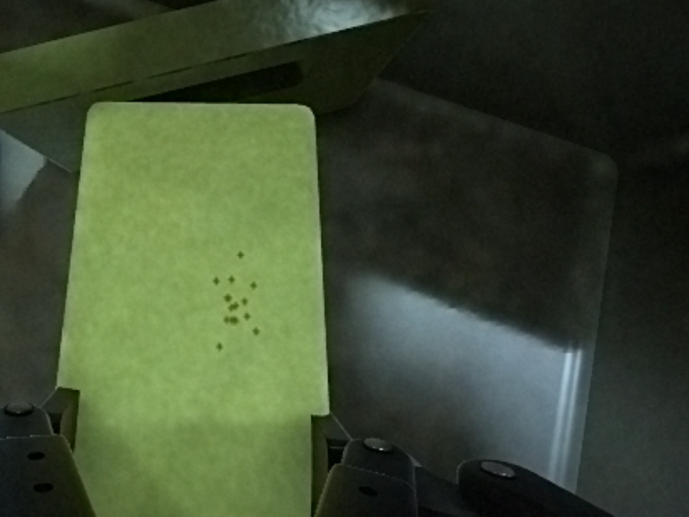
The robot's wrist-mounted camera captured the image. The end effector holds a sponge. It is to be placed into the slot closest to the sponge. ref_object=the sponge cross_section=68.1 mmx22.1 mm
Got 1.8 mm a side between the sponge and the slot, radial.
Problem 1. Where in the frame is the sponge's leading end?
(199, 110)
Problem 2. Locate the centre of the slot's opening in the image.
(206, 95)
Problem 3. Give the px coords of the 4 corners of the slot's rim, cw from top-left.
(96, 108), (315, 56), (302, 84), (113, 129)
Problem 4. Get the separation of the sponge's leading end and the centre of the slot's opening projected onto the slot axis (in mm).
8 mm
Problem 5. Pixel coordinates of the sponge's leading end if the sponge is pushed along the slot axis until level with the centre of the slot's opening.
(193, 86)
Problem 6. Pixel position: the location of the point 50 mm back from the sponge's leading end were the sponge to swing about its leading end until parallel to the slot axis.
(240, 274)
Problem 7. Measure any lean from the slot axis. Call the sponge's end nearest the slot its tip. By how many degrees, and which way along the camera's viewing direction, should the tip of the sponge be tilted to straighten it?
3° toward the camera
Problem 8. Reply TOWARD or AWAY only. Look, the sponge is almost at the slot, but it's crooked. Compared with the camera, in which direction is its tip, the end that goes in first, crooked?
AWAY
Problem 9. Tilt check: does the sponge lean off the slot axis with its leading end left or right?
Right
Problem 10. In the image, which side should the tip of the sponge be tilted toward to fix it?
Left
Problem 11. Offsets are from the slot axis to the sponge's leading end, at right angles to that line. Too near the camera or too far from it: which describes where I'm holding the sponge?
Too near the camera.
